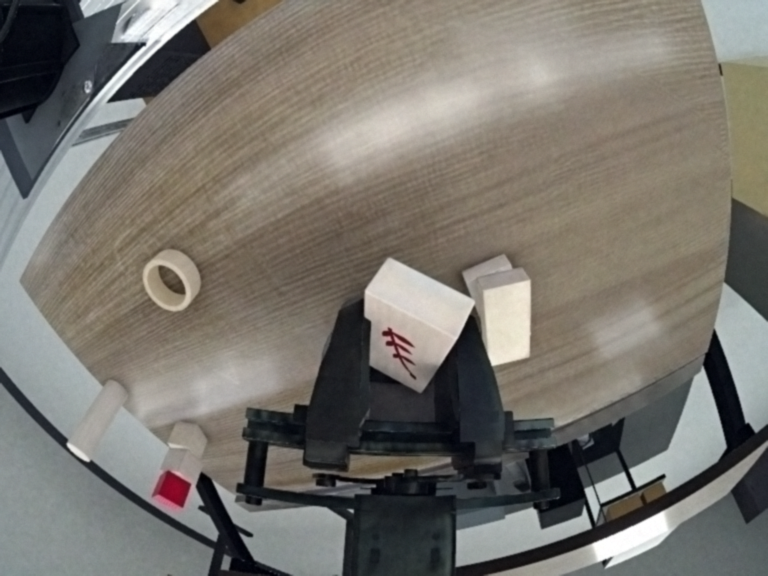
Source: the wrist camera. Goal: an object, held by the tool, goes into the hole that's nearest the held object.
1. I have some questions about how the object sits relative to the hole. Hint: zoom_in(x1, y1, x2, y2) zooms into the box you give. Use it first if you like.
zoom_in(330, 250, 480, 400)
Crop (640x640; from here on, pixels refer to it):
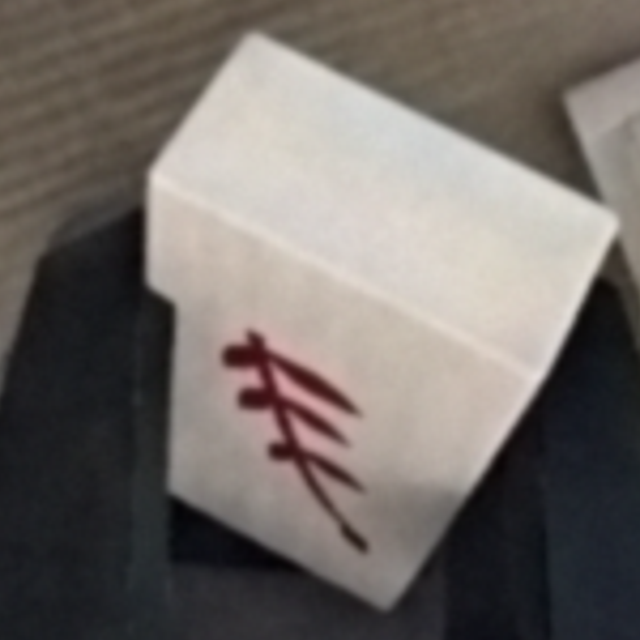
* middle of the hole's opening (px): [277, 487]
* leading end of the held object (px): [296, 489]
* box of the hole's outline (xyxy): [112, 396, 432, 578]
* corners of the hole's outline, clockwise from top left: [126, 396], [431, 416], [432, 578], [112, 559]
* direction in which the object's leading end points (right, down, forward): [-0.06, 0.52, 0.85]
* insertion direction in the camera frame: [-0.07, 0.53, 0.85]
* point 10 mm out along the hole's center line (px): [287, 453]
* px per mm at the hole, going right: 9.7
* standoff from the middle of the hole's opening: 0.0017 m
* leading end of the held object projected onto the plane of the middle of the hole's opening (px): [294, 494]

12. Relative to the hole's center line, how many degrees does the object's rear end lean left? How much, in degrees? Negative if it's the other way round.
0

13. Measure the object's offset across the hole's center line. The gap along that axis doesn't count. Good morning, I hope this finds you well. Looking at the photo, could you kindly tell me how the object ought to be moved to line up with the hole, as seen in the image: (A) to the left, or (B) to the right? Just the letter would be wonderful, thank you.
A

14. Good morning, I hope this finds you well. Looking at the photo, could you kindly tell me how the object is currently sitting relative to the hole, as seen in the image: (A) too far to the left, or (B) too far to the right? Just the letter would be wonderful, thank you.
B

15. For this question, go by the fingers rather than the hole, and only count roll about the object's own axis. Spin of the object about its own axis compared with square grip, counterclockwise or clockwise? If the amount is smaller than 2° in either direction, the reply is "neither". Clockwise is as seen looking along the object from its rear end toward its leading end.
clockwise

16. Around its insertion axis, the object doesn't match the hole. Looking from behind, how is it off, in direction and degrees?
Clockwise by 27°
